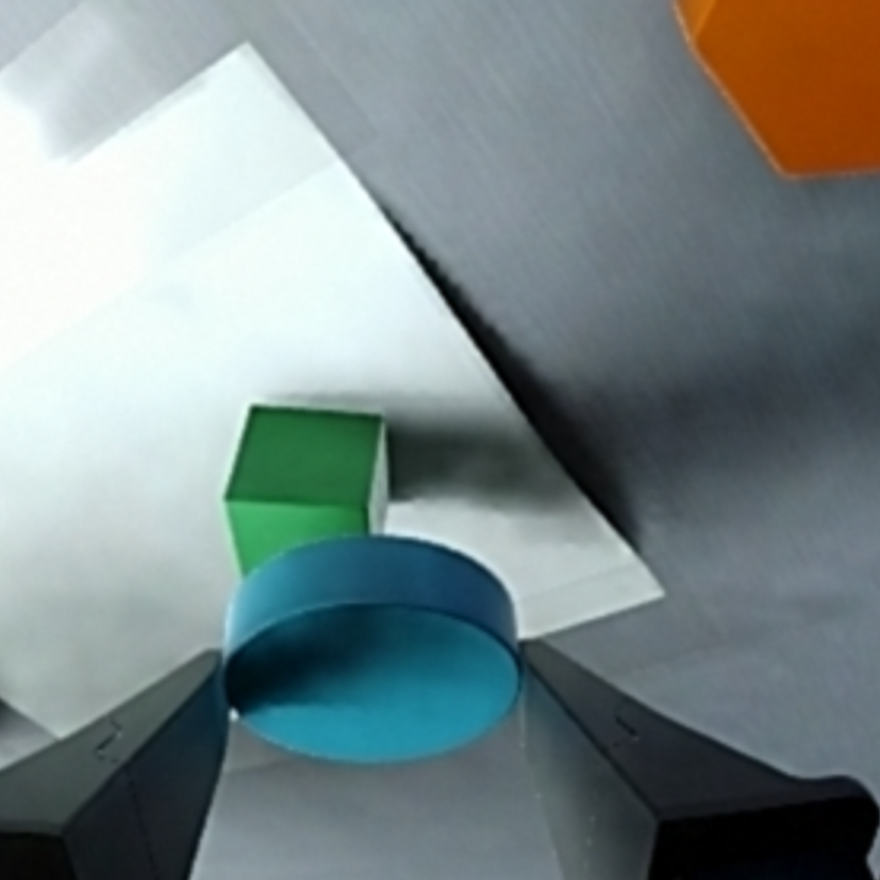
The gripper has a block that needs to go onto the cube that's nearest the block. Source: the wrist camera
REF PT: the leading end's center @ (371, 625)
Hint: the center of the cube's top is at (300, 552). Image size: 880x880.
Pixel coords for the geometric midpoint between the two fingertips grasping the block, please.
(378, 660)

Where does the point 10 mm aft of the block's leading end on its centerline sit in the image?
(371, 671)

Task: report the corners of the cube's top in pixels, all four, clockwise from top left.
(219, 499), (369, 508), (376, 600), (240, 590)

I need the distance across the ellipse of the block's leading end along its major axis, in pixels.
287 px

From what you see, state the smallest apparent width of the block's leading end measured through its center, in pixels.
167 px

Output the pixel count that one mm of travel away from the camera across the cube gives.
3.3

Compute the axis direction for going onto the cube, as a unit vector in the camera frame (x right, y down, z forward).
[0.14, -0.67, 0.73]

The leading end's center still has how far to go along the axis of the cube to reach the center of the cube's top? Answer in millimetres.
13.4 mm

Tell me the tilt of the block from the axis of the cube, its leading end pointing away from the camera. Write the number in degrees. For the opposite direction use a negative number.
2

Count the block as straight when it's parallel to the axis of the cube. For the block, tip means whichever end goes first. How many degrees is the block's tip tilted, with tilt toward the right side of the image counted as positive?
-7°
